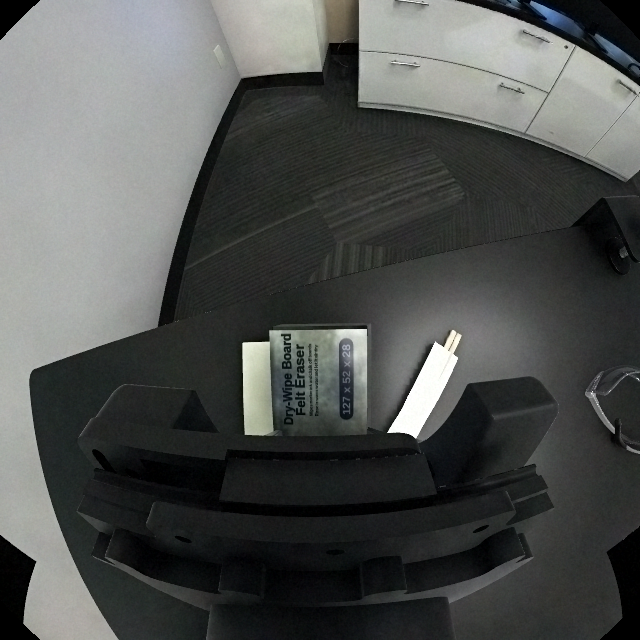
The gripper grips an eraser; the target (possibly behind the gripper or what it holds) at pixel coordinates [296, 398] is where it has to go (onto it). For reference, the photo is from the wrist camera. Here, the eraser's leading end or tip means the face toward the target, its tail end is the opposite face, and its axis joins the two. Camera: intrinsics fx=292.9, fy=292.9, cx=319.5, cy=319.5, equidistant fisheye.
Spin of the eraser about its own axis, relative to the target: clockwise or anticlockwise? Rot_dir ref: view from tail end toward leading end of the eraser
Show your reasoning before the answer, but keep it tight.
Across its leading end, its midline runs from (284, 426) to (370, 425)
Matched to the target, that would run from (284, 427) to (370, 424)
So it's rolled about 2° clockwise
Answer: Clockwise

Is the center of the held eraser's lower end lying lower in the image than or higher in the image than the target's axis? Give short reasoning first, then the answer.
Leading end at (327, 426), target at (296, 398)
Gap along the axis ≈ 13.8 mm
Pushed straight on, it lands at (329, 423)
Its miss has a component of 24.4 px toward the bottom of the picture
Scale that way ≈ 1.46 px/mm
Offset = 24.4 / 1.46 = 16.7 mm
Answer: Lower

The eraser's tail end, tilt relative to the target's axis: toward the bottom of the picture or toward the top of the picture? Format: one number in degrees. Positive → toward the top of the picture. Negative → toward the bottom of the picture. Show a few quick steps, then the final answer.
Leading end at (327, 426)
10 mm back along its center line: (327, 432)
If it were straight, that would be at (325, 429)
The difference has a component of 2.9 px toward the bottom of the picture
At about 1.64 px/mm, that's 2.9 / 1.64 = 1.8 mm
Its tail end leans asin(1.8 / 10) = 10° that way, so its leading end points toward the top of the picture
Answer: -10

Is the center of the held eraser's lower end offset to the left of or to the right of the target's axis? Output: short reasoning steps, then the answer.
Leading end at (327, 426), target at (296, 398)
Gap along the axis ≈ 13.8 mm
Pushed straight on, it lands at (329, 423)
Its miss has a component of 32.5 px to the right
Scale that way ≈ 1.48 px/mm
Offset = 32.5 / 1.48 = 22.0 mm
Answer: Right

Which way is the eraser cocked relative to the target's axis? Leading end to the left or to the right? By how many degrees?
4° left

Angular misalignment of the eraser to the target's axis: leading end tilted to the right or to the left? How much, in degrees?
4° left

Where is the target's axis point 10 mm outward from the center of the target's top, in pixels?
(293, 399)

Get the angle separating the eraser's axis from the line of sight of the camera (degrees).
20

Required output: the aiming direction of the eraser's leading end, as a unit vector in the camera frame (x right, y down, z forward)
[0.04, 0.02, 1.00]

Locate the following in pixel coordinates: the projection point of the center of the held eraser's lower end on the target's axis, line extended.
(292, 399)
